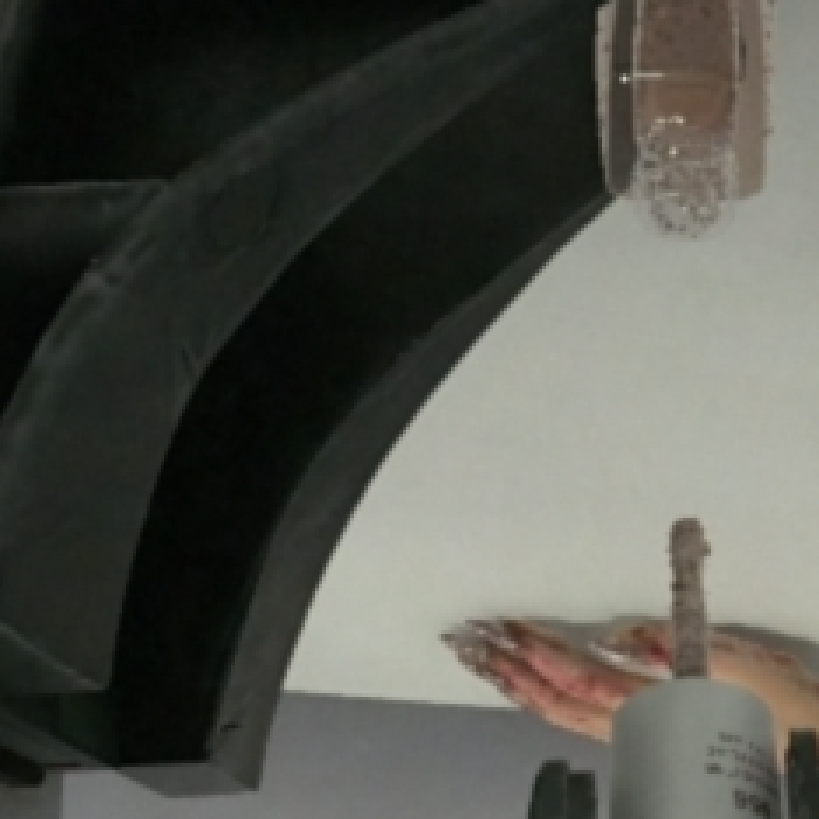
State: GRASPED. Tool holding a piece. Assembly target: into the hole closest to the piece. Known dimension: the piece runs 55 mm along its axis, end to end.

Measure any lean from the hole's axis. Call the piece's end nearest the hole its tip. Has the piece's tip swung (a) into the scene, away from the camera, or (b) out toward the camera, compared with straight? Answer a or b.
a
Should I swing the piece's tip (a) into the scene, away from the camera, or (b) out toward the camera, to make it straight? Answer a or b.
b
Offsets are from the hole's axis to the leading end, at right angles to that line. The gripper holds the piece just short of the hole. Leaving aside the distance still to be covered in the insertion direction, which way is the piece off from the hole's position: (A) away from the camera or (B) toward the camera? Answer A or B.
A
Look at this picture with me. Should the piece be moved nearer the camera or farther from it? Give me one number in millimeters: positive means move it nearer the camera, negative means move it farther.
+1.8 mm
